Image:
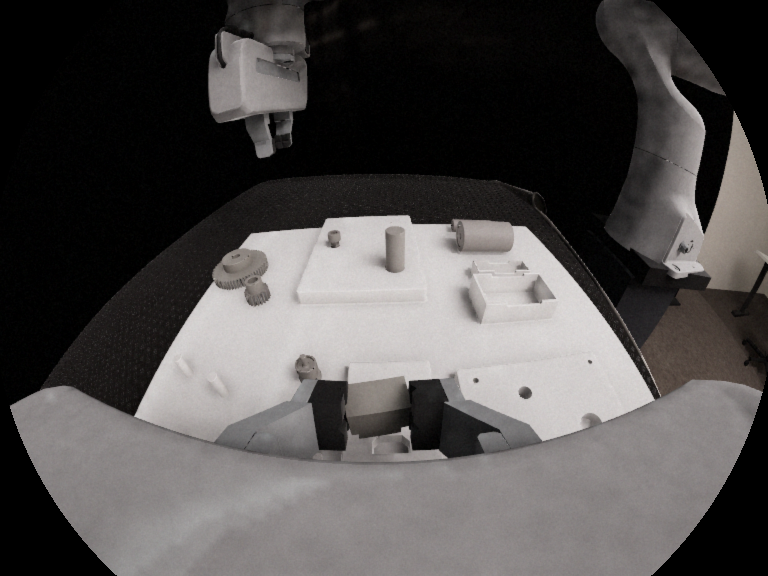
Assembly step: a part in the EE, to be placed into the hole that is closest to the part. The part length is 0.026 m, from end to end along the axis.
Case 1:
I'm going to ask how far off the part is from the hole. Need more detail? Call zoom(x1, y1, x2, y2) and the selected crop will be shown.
zoom(330, 370, 440, 480)
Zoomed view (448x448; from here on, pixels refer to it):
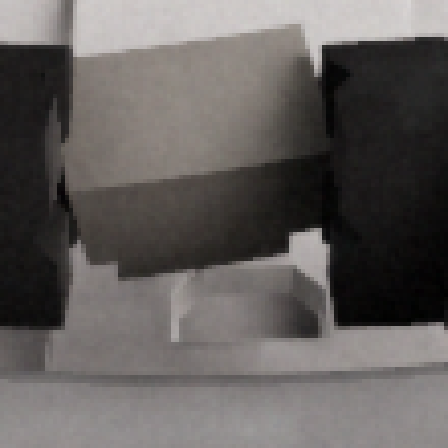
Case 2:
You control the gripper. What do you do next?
Shift the part 5 mm to the right and 3 mm further from the camera. Then push it straight in.
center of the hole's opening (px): (248, 302)
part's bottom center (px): (197, 231)
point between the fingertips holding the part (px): (198, 109)
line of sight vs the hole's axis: 19.4°
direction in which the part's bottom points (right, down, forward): [0.01, 0.79, 0.61]
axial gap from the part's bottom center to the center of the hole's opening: 31 mm
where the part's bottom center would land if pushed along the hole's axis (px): (208, 326)
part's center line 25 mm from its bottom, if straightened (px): (184, 110)
